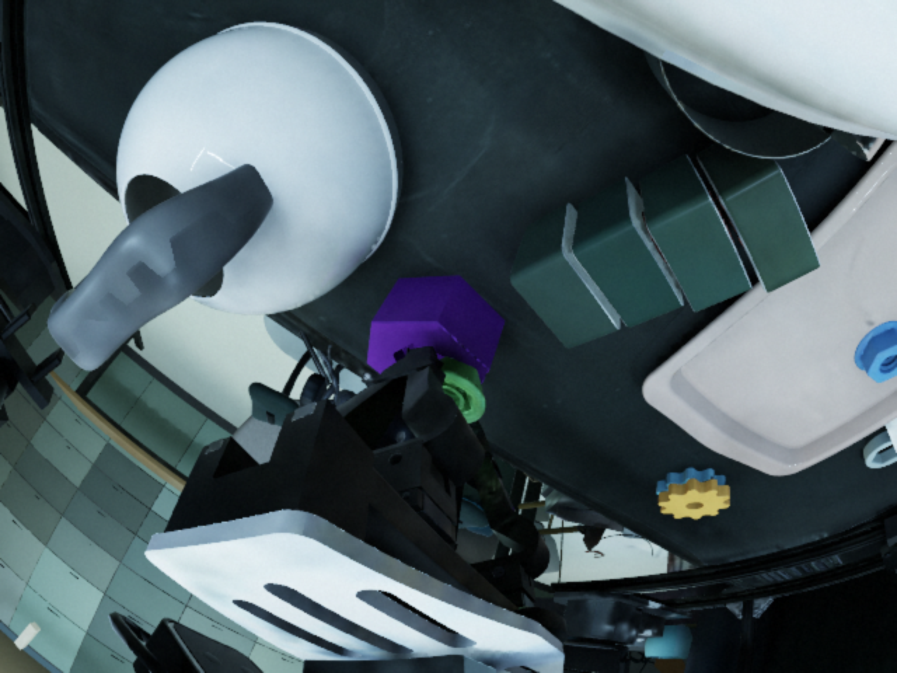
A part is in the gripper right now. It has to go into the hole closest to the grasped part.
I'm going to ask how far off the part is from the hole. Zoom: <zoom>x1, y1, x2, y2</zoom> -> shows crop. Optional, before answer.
<zoom>360, 250, 580, 470</zoom>
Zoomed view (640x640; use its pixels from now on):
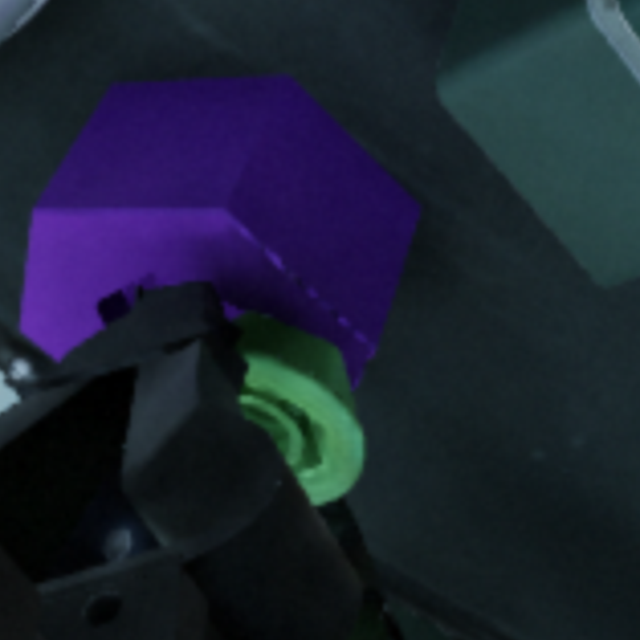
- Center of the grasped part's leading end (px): (274, 374)
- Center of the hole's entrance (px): (182, 341)
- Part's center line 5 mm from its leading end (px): (264, 397)
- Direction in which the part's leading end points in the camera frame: [0.30, -0.63, 0.71]
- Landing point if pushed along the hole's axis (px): (279, 362)

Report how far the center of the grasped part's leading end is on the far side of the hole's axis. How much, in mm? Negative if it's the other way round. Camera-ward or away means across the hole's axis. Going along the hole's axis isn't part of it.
-4.9

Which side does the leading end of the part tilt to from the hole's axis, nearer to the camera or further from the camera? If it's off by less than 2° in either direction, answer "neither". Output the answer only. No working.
Further

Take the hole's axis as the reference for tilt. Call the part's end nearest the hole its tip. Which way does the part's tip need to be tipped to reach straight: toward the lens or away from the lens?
Toward the lens, by 5°.
